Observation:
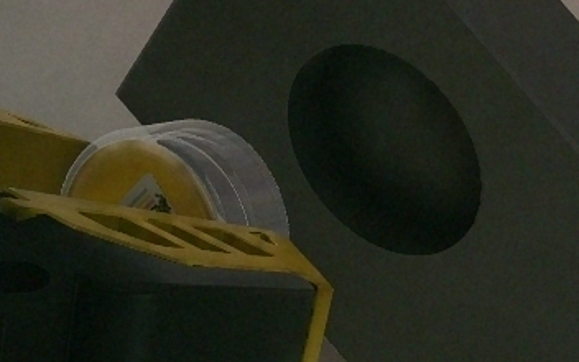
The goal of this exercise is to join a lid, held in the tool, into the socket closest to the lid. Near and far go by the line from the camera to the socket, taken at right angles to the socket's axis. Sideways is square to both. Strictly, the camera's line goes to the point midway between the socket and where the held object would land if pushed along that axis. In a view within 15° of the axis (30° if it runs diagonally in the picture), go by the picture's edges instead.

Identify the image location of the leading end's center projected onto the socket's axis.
(320, 199)

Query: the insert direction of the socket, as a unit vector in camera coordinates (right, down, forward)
[0.51, -0.43, 0.75]

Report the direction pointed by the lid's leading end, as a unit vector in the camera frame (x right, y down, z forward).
[0.45, -0.10, 0.89]

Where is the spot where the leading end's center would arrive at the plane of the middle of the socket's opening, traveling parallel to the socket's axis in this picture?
(261, 186)

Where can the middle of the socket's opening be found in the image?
(380, 154)

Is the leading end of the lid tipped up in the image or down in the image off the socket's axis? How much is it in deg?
13.7° down

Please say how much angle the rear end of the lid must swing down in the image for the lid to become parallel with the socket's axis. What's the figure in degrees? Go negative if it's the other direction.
13.7

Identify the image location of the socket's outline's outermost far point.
(318, 197)

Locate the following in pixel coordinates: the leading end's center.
(200, 229)

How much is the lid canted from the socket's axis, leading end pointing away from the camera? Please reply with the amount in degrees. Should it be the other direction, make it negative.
15.6

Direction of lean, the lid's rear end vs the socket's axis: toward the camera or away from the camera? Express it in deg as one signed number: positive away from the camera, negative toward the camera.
-15.6

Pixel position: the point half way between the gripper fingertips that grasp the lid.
(183, 220)

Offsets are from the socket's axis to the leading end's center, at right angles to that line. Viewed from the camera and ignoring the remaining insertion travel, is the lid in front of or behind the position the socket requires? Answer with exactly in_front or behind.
behind

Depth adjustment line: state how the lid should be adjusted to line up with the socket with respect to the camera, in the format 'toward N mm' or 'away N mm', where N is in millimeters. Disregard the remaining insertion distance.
toward 31.2 mm
